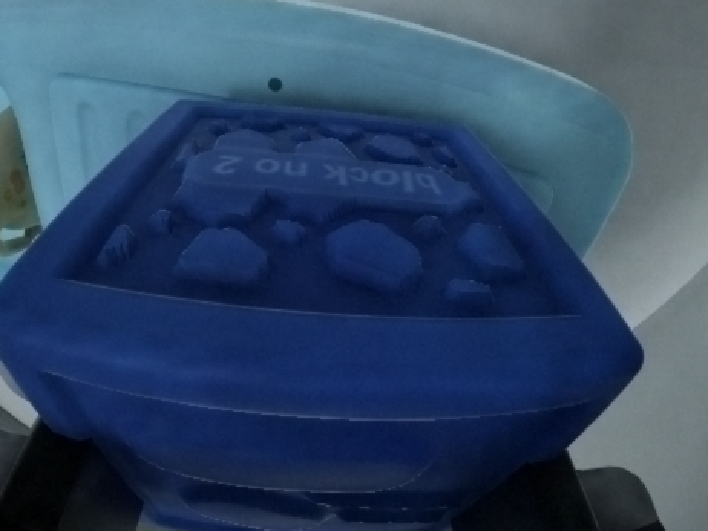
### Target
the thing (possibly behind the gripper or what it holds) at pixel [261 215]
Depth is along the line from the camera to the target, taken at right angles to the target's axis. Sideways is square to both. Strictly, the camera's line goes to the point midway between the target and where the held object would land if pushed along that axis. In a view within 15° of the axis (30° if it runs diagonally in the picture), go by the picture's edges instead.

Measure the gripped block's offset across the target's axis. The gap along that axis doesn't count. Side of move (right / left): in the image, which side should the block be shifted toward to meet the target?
Left
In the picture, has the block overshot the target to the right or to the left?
It has overshot to the right.
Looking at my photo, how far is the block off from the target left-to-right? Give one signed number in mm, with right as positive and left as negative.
+11.7 mm
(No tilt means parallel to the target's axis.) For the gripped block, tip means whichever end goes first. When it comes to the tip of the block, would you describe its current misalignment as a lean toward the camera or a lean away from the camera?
Away
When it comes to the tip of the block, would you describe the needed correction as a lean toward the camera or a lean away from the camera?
Toward
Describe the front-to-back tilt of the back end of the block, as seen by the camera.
Leaning toward the camera
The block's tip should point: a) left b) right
b
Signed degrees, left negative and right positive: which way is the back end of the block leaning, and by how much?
+9°
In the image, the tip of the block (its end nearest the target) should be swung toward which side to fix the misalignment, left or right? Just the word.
right
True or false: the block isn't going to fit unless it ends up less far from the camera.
False
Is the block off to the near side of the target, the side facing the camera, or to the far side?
near
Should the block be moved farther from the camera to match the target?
Yes
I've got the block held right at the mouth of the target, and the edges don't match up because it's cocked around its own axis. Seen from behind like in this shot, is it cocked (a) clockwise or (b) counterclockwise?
b
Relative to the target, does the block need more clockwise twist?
Yes.
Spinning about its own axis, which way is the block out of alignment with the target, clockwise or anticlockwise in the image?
It's out anticlockwise.
